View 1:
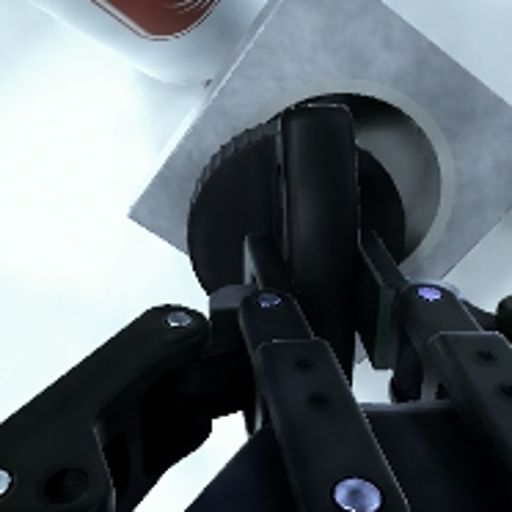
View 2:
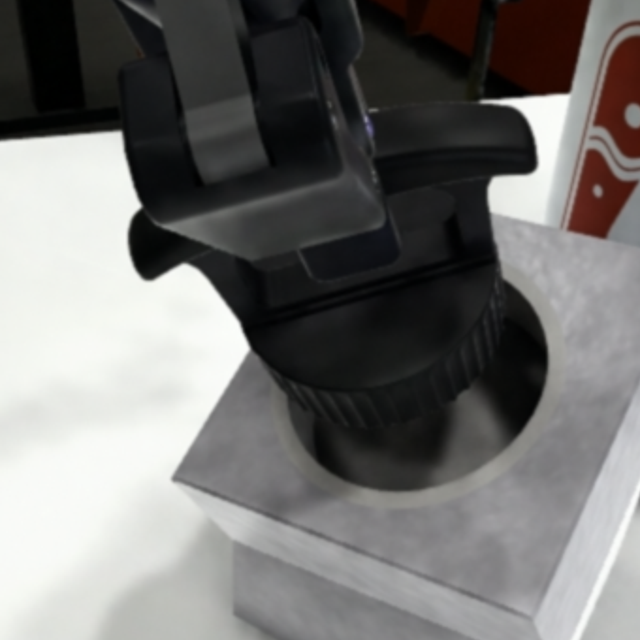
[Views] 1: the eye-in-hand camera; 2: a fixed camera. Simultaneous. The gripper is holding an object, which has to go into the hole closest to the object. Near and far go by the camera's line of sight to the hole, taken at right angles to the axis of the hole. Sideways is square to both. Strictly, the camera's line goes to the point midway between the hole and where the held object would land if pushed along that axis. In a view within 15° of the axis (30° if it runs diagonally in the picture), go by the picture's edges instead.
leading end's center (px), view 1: [288, 215]
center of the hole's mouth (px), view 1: [336, 196]
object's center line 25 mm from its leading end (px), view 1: [298, 242]
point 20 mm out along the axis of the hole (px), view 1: [344, 218]
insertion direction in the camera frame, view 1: [0.02, -0.39, 0.92]
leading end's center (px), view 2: [382, 317]
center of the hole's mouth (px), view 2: [414, 369]
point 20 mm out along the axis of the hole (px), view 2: [395, 328]
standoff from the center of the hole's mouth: 4 mm
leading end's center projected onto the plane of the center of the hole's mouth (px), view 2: [386, 325]
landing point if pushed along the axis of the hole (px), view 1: [287, 210]

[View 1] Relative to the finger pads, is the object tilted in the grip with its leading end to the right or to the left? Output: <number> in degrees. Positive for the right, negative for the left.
1

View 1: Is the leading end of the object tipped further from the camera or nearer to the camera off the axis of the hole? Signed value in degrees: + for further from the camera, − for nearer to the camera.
1

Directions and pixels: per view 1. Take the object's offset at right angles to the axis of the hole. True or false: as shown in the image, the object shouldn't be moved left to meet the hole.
True

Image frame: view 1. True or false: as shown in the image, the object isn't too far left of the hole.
False

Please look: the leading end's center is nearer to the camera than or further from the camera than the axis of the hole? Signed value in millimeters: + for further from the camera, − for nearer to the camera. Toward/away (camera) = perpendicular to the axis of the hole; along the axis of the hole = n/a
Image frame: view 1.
0

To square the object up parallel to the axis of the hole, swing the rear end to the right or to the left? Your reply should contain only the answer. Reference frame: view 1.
left

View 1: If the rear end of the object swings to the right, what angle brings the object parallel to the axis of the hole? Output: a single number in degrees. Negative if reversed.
-4

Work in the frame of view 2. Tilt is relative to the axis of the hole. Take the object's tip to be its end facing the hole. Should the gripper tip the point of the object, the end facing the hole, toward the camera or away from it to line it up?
Toward the camera

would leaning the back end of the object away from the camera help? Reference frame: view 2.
yes
